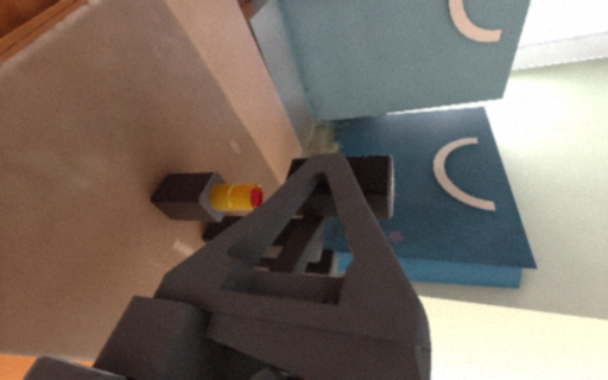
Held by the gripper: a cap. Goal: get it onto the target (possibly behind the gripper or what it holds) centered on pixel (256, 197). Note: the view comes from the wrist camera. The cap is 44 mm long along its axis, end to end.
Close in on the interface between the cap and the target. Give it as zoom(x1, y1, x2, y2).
zoom(200, 80, 400, 280)
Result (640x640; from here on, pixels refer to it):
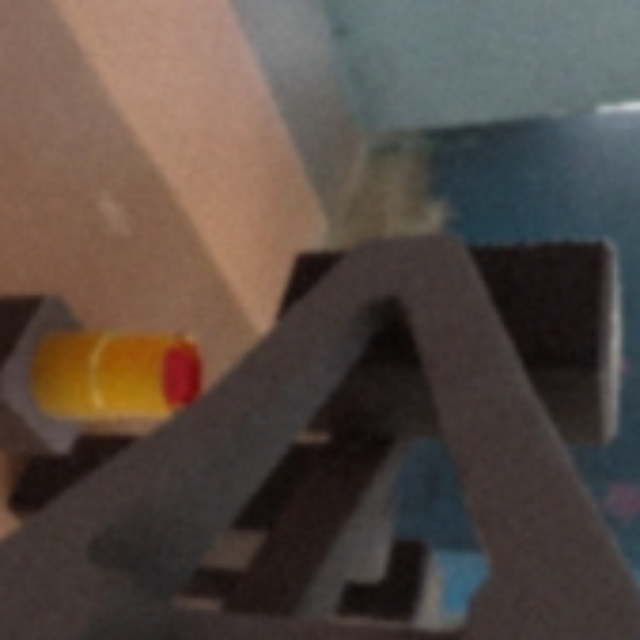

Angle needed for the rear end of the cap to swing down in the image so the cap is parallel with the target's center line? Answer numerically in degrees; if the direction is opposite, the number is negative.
-1

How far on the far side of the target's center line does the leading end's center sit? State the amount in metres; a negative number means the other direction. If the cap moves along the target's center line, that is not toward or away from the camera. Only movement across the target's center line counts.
-0.0003

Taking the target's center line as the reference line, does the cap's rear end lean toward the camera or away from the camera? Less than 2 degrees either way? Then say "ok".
ok
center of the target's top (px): (182, 375)
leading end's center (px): (304, 343)
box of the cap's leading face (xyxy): [262, 243, 339, 439]
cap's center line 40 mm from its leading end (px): (585, 343)
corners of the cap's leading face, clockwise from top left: (300, 243), (339, 331), (309, 439), (262, 356)
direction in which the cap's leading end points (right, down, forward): [-0.93, -0.01, 0.36]
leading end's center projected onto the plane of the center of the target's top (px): (181, 344)
